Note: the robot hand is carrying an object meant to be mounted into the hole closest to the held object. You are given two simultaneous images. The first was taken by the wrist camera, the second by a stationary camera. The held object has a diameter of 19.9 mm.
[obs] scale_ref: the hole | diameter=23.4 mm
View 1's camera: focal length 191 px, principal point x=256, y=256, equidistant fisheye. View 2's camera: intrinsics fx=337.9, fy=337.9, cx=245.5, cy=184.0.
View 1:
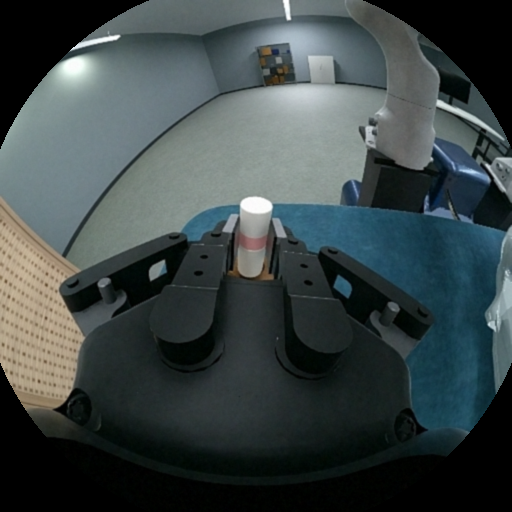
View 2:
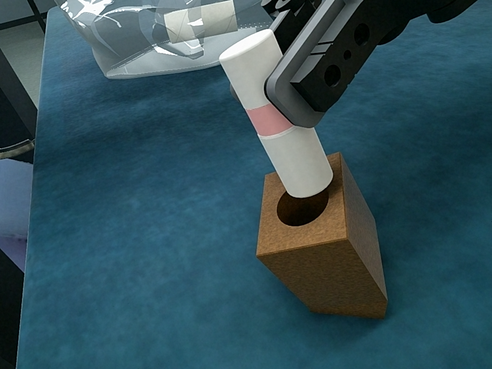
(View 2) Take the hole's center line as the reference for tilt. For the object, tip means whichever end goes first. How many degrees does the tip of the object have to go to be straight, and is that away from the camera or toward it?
10°, away from the camera

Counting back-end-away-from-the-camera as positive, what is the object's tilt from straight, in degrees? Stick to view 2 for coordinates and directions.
10 degrees

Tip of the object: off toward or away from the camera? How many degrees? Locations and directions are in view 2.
Toward, 10°

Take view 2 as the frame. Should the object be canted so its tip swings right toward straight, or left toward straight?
Right

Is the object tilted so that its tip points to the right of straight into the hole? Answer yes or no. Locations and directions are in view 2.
no

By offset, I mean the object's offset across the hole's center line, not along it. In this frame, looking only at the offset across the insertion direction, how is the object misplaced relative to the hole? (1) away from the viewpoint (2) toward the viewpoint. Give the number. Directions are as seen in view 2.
1

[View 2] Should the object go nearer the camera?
Yes

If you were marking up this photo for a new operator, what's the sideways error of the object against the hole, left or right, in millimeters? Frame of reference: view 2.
Right, 7 mm
